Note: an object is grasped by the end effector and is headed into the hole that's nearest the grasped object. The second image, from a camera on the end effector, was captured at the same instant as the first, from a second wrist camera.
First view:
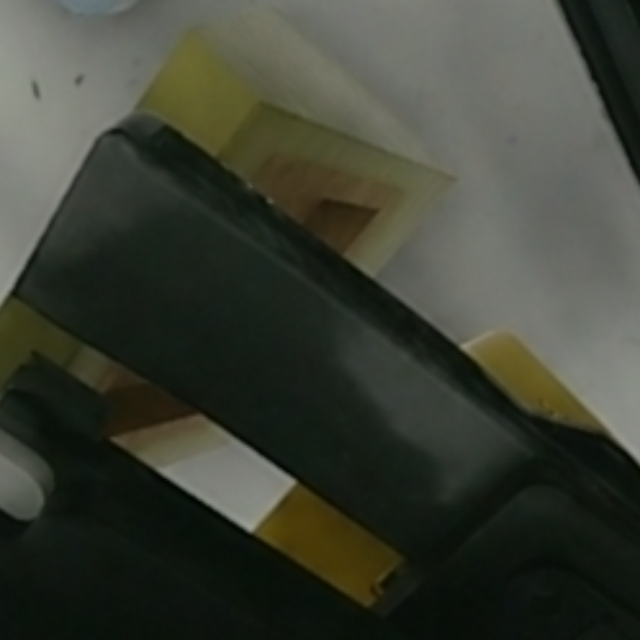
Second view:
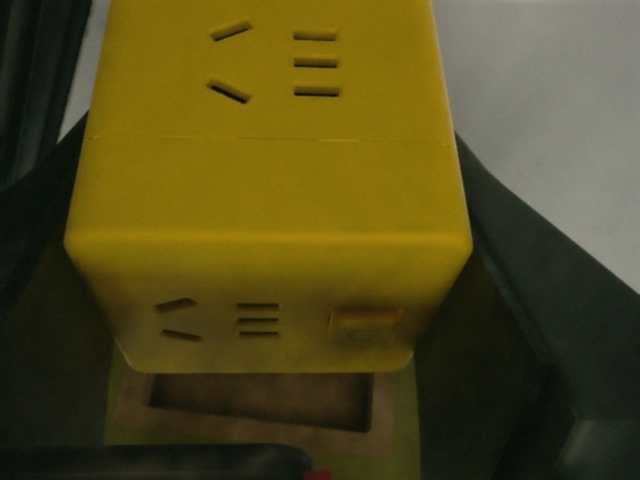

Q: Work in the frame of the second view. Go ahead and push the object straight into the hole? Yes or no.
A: No. Turn the object 7 degrees clockwise, as seen from its back end. Then slide it straight in.
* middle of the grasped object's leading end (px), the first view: (355, 448)
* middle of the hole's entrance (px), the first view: (232, 321)
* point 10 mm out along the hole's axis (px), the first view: (266, 356)
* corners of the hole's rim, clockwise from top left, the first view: (264, 185), (381, 209), (211, 411), (59, 451)
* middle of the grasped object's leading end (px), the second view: (271, 258)
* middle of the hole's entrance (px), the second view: (270, 315)
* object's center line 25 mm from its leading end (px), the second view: (272, 201)
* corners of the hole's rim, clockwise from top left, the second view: (185, 214), (382, 238), (370, 433), (138, 405)
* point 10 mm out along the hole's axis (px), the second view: (271, 300)
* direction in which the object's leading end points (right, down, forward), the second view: [-0.08, 0.50, 0.86]
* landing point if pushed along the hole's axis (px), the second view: (270, 316)
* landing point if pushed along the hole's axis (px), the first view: (232, 320)
